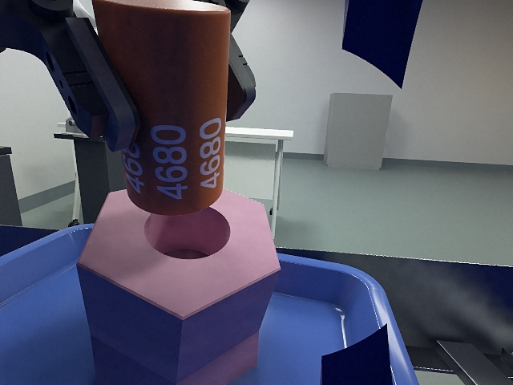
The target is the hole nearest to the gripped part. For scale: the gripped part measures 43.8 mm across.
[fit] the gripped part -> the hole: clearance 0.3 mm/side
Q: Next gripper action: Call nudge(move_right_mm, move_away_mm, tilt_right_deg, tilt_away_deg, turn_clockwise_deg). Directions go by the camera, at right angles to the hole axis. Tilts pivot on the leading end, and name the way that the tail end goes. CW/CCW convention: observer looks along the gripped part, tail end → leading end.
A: nudge(7.3, -0.3, 6, 1, 0)

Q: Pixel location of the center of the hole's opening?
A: (188, 227)

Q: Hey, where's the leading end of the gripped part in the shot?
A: (176, 187)

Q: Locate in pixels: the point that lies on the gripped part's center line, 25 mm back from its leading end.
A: (173, 139)

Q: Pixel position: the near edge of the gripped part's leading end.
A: (173, 217)

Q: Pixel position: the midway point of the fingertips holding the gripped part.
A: (185, 111)

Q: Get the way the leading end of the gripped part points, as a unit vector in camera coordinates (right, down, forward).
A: [-0.10, 0.81, 0.58]

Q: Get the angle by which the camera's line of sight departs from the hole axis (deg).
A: 48 degrees

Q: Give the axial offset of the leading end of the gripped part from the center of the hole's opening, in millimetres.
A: 25.1 mm

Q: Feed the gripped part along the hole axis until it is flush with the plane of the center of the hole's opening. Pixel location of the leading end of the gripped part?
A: (174, 226)

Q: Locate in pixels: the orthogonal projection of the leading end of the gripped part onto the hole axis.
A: (192, 188)
